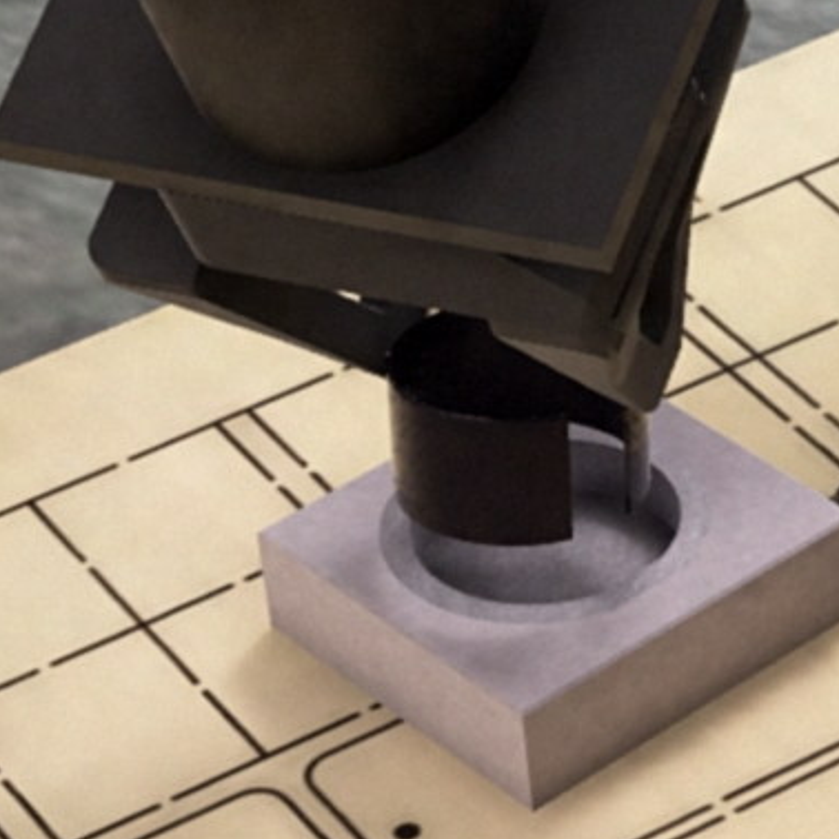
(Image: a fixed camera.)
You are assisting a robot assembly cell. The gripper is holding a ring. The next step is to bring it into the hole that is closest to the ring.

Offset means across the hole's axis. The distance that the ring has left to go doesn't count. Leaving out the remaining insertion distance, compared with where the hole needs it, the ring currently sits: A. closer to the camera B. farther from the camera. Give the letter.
A

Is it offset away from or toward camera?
Toward

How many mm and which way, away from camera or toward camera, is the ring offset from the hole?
1.5 mm toward the camera.

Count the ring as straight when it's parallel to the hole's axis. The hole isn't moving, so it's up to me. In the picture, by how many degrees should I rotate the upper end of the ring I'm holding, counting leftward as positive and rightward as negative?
3°

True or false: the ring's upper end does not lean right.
false

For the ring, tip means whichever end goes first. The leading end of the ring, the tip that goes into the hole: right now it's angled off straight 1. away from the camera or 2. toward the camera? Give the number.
2

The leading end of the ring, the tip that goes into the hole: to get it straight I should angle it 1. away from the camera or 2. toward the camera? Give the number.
1

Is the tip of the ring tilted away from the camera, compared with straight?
No

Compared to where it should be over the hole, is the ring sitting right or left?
left
